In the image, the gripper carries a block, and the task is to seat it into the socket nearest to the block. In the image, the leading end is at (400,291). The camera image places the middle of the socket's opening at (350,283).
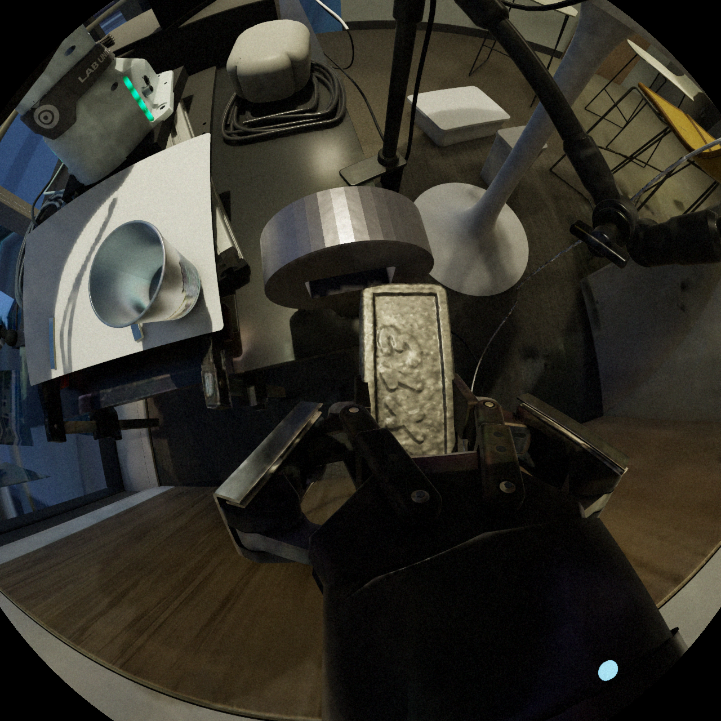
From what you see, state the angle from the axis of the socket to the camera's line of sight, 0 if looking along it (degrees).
69.9 deg

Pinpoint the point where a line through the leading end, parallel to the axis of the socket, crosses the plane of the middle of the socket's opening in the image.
(396,273)

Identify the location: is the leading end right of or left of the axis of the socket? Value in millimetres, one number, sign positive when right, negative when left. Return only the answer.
30

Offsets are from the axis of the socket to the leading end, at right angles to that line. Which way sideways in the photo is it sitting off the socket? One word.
right

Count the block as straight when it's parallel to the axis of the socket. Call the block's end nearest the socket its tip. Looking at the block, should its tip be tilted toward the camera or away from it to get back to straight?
toward

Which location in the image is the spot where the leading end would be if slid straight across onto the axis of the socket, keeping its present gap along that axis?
(353,300)

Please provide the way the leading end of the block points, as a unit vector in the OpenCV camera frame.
[-0.02, -0.98, 0.18]

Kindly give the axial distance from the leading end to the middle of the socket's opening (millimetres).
12 mm

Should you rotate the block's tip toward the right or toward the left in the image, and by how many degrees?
Toward the left, 8.7°

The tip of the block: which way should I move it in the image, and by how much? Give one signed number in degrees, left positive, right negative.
8.7°
